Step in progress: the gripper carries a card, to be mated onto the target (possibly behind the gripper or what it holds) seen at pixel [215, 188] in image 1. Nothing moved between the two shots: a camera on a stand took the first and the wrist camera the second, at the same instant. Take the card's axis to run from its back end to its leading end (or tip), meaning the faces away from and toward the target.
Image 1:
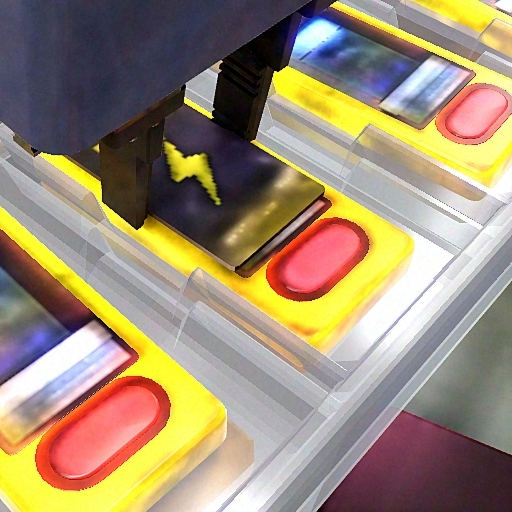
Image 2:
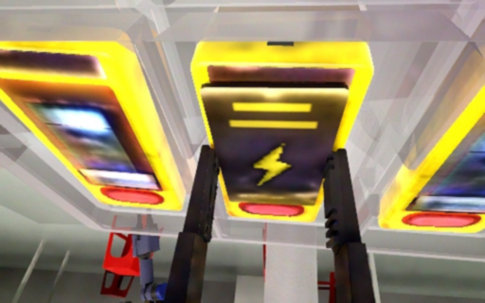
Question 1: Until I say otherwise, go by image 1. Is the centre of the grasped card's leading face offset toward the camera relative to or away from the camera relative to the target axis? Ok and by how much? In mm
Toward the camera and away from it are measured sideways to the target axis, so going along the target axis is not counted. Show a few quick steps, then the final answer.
Image 1: leading end at (183, 167), target at (215, 188)
Image 2: leading end at (271, 158), target at (273, 171)
Let g be the gap along the axis, d the offset away from image 1's camera, and s the offset to the right in image 1
s ≈ -10.9 mm
In image 1 it looks 7.3 mm out along the axis: 0.71 g + 0.71 d + 0.02 s = 7.3
In image 2 it looks -5.9 mm out along the axis: 0.86 g - 0.35 d + 0.37 s = -5.9
Solving: g = 1.5 mm, d = 9.1 mm
So: away, 9.1 mm
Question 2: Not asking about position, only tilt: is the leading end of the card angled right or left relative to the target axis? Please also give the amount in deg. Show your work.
Leading end at (183, 167)
10 mm back along its center line: (182, 145)
If it were straight, that would be at (182, 145)
The difference has a component of 0.3 px right
At about 3.0 px/mm, that's 0.3 / 3.0 = 0.1 mm
Its back end leans asin(0.1 / 10) = 1° that way, so its leading end points left
So: left, 1°
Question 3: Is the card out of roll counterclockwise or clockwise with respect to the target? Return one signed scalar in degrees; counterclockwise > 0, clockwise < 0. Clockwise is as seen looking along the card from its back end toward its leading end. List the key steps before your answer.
Across its leading end, its midline runs from (94, 110) to (283, 230)
Matched to the target, that would run from (96, 109) to (281, 232)
So it's rolled about 1° counterclockwise
So: 1
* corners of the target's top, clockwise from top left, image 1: (24, 142), (143, 69), (422, 239), (311, 348)
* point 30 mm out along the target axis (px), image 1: (215, 120)
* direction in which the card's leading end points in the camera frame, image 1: [-0.05, 0.65, 0.75]
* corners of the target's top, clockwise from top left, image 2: (186, 61), (379, 65), (314, 224), (227, 217)
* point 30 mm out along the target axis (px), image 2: (270, 232)
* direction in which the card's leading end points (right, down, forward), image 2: [0.09, -0.83, 0.56]
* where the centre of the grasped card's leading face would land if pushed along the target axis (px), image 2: (272, 155)
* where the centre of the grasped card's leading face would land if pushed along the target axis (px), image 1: (183, 170)
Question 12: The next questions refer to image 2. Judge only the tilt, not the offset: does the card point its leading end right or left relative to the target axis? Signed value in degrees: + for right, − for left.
-1
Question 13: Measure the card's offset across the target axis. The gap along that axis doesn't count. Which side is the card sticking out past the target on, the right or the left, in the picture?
left
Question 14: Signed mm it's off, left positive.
1.0 mm
